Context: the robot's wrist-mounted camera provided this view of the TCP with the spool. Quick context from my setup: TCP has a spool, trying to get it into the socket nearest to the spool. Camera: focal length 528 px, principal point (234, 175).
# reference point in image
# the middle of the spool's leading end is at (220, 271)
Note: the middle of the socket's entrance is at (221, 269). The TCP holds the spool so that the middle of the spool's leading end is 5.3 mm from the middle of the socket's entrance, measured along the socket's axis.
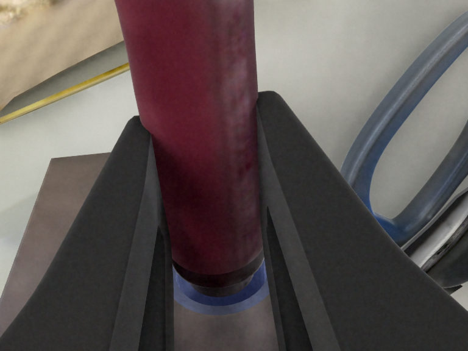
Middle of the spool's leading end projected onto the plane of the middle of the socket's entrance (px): (223, 291)
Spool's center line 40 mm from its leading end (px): (194, 63)
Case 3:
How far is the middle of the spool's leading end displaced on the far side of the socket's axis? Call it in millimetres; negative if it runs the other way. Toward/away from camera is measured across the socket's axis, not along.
-5.4
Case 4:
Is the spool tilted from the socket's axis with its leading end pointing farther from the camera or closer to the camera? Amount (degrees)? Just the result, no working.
Farther, 3°
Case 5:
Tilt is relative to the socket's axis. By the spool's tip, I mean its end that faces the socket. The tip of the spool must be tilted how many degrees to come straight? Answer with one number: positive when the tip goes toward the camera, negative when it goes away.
+3°
